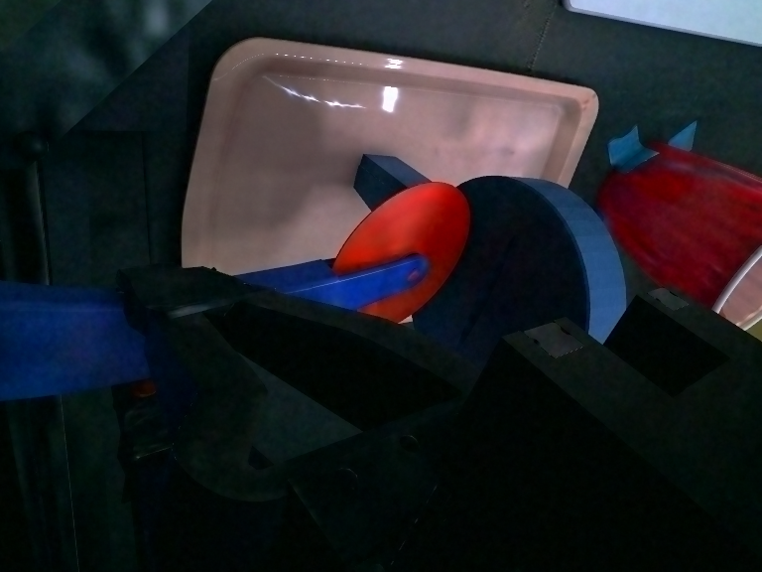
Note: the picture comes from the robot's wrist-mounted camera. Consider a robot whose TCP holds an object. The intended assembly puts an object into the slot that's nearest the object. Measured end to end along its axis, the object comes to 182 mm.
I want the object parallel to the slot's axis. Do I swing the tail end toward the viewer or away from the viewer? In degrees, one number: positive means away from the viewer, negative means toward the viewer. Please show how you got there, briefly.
If it were straight, the object would be seen about 47° from end-on
It's seen about 41° from end-on
Its tail end leans 47 - 41 = 6° toward the viewer, so its leading end points away from the viewer
Answer: 6

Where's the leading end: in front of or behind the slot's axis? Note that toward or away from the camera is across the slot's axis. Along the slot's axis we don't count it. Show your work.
Leading end at x=460, y=253, slot at x=482, y=298
Gap along the axis ≈ 3.2 mm
Pushed straight in, it lands at x=467, y=253
Its miss has a component of 12.4 px away from the viewer
Scale that way ≈ 1.96 px/mm
Offset = 12.4 / 1.96 = 6.3 mm
Answer: behind

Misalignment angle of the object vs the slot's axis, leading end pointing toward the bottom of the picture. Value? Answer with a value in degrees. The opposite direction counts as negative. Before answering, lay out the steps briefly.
Leading end at x=460, y=253
50 mm back along its center line: x=353, y=270
If it were straight, that would be at x=343, y=258
The difference has a component of 13.1 px toward the bottom of the picture
At about 3.24 px/mm, that's 13.1 / 3.24 = 4.0 mm
Its tail end leans asin(4.0 / 50) = 5° that way, so its leading end points toward the top of the picture
Answer: -5
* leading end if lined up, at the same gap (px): x=476, y=299
